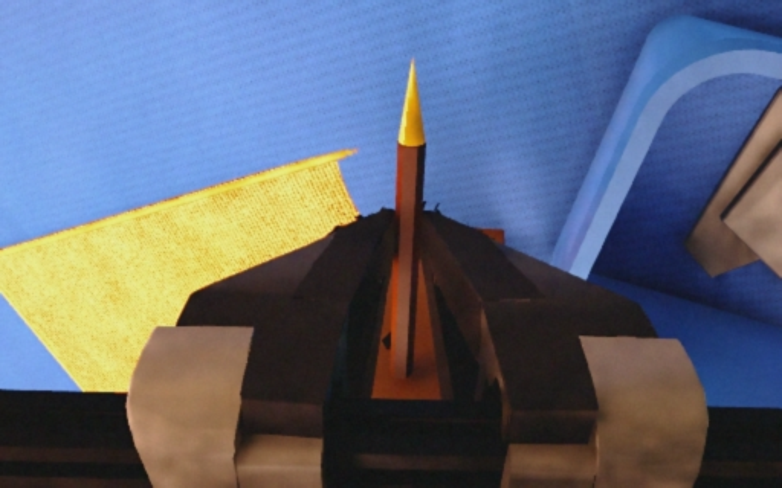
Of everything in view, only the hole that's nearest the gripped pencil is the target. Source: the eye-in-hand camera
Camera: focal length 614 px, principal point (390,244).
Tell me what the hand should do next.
Swing the gripped pencil's back end 9° left, pivoting on its leading end. Shift the gripped pencil 17.3 mm away from the camera. Then slide it straight in.
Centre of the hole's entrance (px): (396,340)
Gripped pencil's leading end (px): (401,372)
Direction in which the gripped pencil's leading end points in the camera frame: [-0.03, 0.84, 0.54]
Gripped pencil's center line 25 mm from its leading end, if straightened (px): (391,308)
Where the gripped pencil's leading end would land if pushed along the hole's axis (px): (402,377)
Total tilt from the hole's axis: 9°
